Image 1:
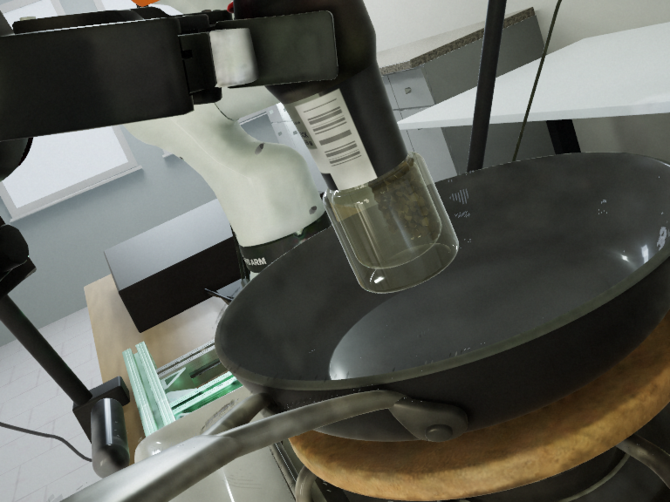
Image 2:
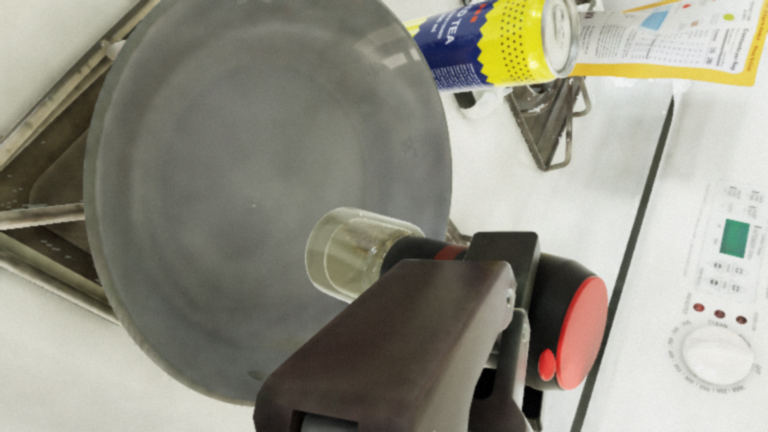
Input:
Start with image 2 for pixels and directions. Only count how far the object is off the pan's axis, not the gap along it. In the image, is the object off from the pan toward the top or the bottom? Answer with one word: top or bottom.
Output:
bottom
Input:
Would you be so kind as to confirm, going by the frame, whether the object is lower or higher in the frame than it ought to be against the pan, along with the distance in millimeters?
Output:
Lower, 27.0 mm
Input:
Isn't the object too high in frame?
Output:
No
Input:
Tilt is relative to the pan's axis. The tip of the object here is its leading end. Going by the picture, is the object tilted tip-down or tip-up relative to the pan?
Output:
tip-up
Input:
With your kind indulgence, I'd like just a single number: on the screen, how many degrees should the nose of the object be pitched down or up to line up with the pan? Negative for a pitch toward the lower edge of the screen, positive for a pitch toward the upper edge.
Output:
-5°
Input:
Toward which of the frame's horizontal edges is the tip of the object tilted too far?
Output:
Toward the top edge
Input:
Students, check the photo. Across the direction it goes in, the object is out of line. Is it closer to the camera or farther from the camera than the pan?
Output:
Farther
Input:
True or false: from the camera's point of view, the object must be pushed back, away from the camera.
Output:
False
